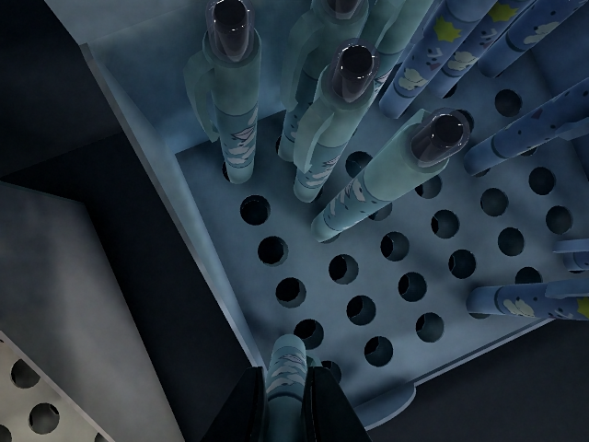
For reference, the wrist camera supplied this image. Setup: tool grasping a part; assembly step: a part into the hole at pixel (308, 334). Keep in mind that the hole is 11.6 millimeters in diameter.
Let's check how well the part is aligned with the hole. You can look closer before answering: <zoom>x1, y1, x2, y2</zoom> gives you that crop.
<zoom>240, 300, 350, 410</zoom>
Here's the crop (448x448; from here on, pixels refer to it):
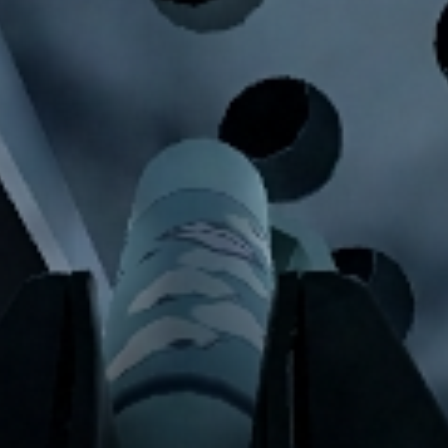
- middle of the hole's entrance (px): (280, 140)
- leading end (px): (202, 179)
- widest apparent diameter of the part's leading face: 93 px
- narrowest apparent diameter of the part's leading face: 89 px
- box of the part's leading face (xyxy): [157, 134, 247, 225]
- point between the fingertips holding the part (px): (174, 395)
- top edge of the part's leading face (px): (202, 133)
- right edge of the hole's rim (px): (344, 139)
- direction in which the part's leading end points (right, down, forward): [0.00, 0.07, 1.00]
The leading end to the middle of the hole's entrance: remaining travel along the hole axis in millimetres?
Unclear from nearly end-on: probably 0 to 18 mm. A look from the side would settle it.
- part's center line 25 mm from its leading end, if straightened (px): (223, 242)
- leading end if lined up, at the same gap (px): (282, 142)
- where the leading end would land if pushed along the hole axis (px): (201, 177)
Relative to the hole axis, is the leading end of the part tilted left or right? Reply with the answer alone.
right
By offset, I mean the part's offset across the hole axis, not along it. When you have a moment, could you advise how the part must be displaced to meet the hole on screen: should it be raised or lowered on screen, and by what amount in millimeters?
Raised, 3.3 mm
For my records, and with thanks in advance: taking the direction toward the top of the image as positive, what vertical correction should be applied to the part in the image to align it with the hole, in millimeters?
+3.3 mm
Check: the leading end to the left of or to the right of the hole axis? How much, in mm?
left, 7.3 mm
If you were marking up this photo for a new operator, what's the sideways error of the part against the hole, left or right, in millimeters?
Left, 7.3 mm
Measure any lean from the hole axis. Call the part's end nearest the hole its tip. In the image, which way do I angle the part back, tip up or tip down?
Tip up
